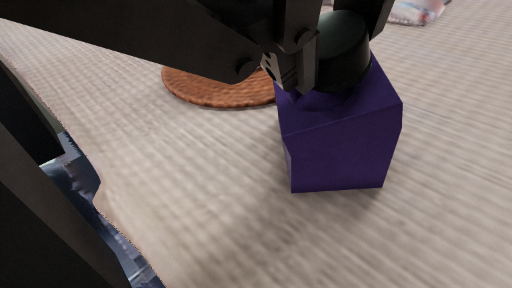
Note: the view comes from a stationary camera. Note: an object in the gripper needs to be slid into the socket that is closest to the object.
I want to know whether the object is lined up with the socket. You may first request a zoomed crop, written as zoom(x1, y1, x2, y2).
zoom(230, 0, 430, 200)
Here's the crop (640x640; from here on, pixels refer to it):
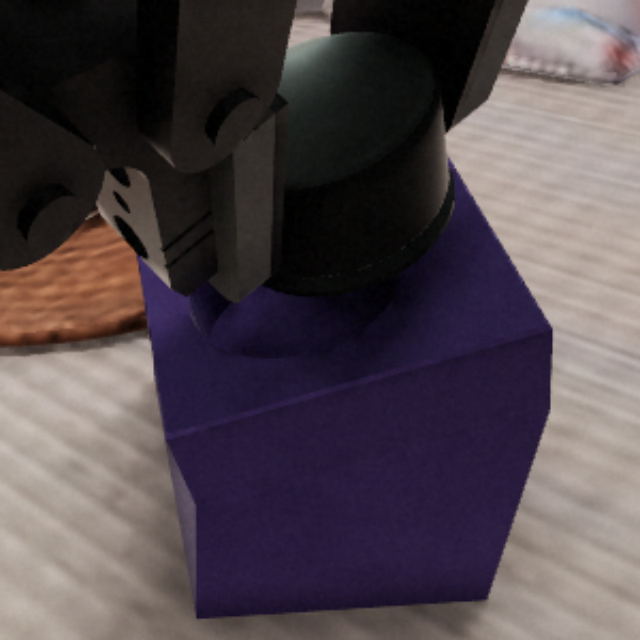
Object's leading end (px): (337, 212)
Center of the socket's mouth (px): (292, 280)
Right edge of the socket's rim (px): (401, 252)
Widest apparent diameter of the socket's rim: 220 px
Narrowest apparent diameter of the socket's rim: 139 px
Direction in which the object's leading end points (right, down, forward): [0.38, 0.52, 0.76]
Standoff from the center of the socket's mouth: 0.84 cm
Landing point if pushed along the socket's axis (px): (346, 259)
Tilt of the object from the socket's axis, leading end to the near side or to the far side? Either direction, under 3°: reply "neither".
Far side
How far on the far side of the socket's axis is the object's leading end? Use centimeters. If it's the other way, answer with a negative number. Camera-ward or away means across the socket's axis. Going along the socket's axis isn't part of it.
0.15
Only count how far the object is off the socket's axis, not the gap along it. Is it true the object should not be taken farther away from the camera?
Yes
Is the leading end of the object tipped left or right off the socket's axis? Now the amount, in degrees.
2° right
